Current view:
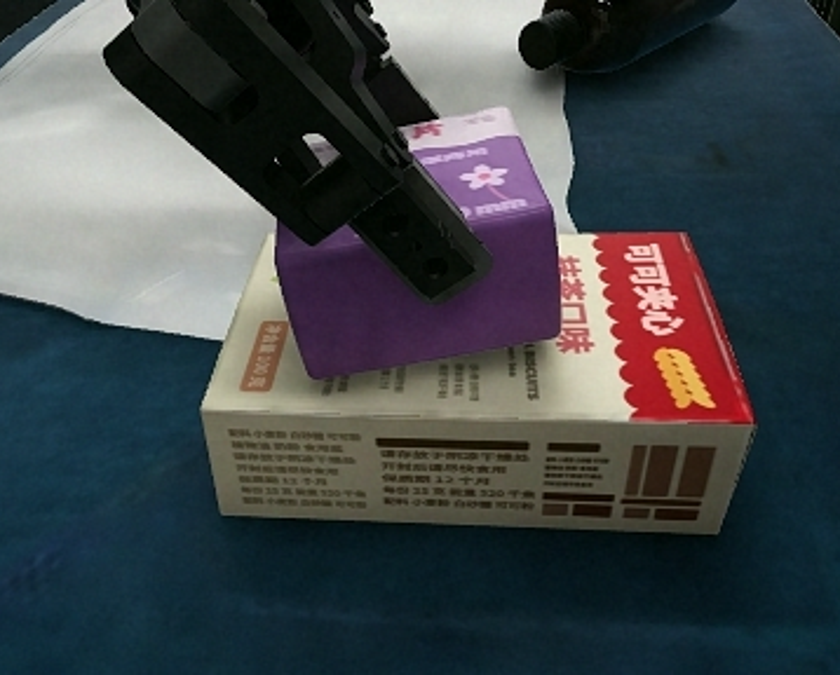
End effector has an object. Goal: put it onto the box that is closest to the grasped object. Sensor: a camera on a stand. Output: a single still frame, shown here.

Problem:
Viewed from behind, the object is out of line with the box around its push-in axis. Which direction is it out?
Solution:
Counterclockwise
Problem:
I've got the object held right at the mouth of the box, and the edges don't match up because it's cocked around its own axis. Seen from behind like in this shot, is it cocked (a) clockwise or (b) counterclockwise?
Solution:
b
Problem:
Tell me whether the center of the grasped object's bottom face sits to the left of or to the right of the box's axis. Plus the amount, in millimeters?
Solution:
Left, 15.6 mm
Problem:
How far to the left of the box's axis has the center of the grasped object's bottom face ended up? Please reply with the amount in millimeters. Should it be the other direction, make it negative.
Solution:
+15.6
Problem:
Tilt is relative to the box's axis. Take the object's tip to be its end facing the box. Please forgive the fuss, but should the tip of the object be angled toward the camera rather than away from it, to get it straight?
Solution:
Yes
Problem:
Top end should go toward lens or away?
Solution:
away
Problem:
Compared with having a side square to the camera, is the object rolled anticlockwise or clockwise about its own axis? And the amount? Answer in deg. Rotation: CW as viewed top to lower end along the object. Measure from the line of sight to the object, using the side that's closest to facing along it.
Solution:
Clockwise, 1°
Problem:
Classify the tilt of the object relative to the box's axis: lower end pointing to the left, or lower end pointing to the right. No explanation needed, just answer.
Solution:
Right
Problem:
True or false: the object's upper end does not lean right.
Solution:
true
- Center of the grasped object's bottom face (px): (418, 293)
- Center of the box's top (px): (468, 311)
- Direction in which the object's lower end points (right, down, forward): [0.19, 0.77, 0.61]
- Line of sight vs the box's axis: 54°
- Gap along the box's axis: 6.1 mm
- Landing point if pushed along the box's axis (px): (419, 309)
